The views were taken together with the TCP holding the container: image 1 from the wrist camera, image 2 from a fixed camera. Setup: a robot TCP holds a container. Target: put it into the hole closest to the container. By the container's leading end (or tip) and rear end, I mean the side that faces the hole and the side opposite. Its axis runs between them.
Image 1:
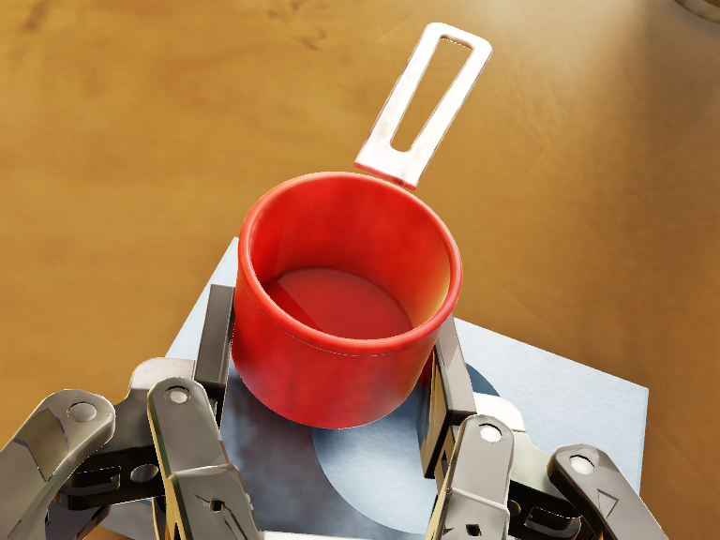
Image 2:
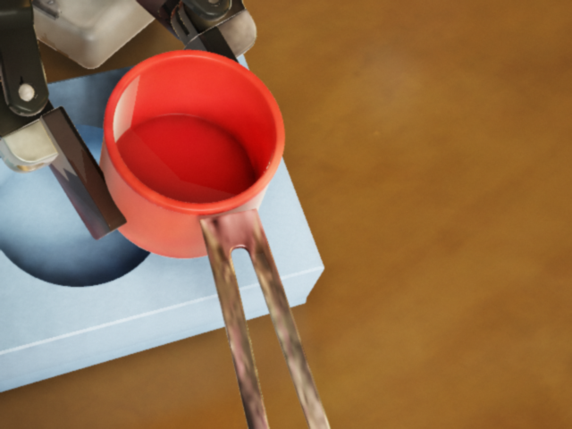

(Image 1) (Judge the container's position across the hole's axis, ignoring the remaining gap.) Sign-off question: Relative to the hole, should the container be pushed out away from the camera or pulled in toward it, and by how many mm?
In toward the camera, 6.8 mm
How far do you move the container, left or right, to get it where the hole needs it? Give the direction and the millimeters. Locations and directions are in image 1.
29.3 mm right
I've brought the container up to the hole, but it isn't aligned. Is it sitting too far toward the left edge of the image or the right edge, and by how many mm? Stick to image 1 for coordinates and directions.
The left edge, 29.3 mm
